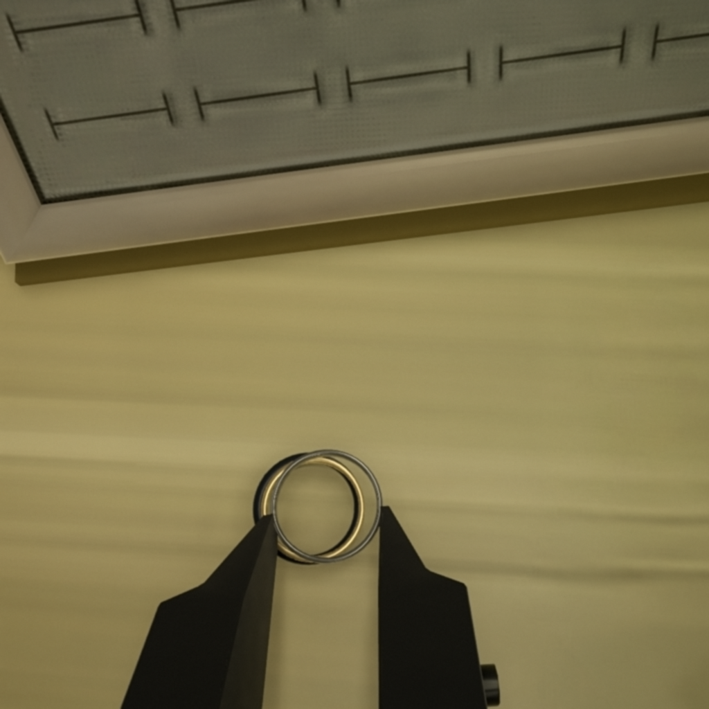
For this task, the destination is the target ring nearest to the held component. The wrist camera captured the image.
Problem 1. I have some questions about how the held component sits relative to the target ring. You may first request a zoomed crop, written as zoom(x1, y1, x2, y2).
zoom(240, 400, 520, 680)
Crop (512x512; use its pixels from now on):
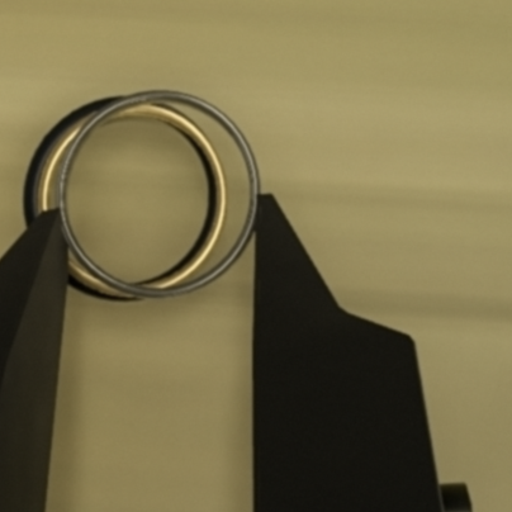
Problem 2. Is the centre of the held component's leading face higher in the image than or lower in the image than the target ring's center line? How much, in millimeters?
lower, 1.0 mm
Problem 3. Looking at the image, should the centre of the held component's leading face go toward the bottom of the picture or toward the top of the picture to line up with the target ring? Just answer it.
up
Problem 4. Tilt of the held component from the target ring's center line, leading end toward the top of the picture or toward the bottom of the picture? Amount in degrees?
down, 1°
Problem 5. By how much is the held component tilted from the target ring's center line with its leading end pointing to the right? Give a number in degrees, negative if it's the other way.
+1
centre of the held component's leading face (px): [159, 194]
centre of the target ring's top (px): [131, 197]
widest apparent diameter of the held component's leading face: 207 px
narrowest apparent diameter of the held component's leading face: 201 px
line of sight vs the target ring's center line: 9°
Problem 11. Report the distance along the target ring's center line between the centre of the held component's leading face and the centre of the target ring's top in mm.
Hard to tell from nearly end-on: roughly 0 to 16 mm. A side view would help.
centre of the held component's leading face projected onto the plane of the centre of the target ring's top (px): [170, 206]
